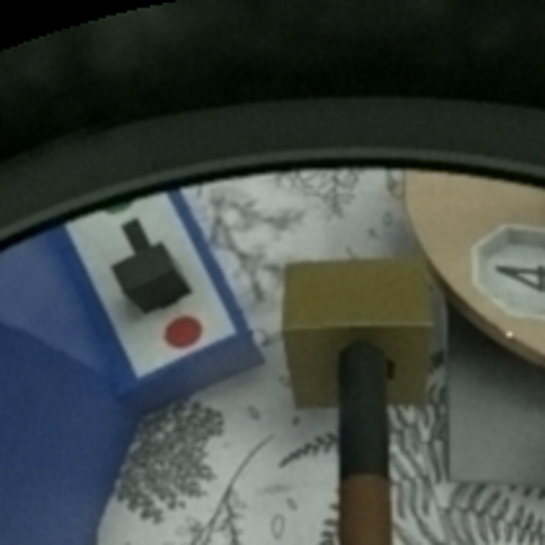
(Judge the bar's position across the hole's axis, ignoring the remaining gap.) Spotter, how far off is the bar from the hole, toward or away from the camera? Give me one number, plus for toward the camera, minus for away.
+10.4 mm

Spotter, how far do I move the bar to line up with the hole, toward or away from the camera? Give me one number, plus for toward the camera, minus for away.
-10.4 mm
